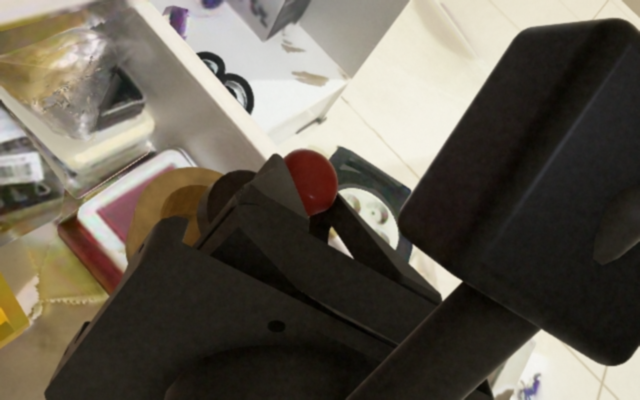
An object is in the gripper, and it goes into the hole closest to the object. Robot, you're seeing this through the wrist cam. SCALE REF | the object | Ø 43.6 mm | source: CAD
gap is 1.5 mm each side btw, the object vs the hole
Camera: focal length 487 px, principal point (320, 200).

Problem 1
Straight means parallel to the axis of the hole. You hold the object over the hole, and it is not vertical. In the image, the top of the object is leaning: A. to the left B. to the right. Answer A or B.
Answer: B
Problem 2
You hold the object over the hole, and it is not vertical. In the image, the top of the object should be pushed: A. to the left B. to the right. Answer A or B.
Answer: A
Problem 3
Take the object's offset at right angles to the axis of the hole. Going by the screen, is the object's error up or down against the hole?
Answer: The error is down on the screen.
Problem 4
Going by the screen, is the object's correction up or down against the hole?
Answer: The correction is up on the screen.
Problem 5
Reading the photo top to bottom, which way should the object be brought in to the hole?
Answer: Toward the top
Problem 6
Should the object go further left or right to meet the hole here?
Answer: left
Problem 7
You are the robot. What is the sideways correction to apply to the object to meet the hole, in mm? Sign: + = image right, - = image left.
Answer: -10.1 mm
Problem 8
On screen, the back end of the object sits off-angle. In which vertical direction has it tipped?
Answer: Down
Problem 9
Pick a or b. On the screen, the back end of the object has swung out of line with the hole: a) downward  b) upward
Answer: a
